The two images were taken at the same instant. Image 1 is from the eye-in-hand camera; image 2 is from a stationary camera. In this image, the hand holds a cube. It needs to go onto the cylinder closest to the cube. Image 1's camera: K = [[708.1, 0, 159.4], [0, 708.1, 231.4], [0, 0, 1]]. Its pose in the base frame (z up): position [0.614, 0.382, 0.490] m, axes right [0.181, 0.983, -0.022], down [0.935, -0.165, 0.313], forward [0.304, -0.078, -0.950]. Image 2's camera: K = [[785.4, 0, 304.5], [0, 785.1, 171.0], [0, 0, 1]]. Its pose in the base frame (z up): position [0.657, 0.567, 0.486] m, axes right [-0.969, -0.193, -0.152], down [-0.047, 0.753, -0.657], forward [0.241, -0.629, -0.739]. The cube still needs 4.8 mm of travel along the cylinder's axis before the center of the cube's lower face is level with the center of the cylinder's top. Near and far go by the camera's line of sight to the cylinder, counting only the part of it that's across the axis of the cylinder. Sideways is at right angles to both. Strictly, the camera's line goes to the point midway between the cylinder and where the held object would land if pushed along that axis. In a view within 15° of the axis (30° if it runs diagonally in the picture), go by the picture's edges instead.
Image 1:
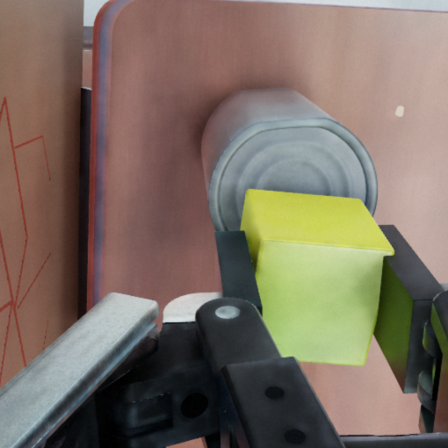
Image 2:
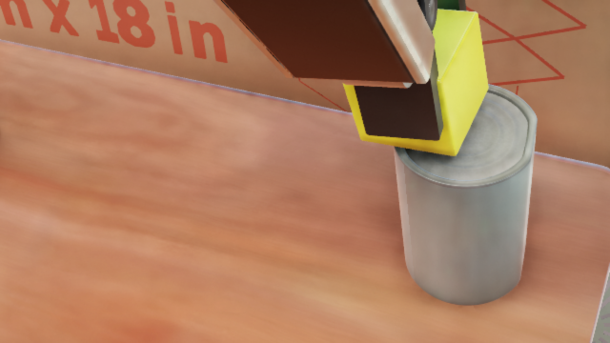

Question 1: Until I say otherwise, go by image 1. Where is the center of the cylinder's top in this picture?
[292, 196]

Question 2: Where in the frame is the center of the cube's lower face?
[293, 247]

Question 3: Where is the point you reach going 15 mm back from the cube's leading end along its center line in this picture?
[303, 275]

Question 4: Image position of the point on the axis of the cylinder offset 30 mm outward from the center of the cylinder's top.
[314, 233]

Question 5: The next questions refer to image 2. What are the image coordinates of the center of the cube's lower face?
[424, 114]

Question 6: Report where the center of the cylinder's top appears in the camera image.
[465, 132]

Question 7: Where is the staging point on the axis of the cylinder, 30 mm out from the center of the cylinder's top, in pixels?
[465, 55]

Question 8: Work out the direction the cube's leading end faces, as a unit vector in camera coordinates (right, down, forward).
[0.27, 0.66, 0.70]

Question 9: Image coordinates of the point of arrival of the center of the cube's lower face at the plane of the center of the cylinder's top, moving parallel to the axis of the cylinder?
[425, 126]

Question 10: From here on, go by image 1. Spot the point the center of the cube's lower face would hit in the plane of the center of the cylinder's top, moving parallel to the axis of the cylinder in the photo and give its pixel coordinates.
[290, 241]

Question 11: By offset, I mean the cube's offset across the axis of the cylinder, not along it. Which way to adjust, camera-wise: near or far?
Near.

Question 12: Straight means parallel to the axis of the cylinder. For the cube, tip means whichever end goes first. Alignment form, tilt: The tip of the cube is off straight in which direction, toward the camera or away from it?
The tip is off straight by 7° toward the camera.

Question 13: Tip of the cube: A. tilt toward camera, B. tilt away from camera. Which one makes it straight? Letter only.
B

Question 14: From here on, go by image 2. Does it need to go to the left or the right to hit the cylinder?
right

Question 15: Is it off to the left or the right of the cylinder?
left
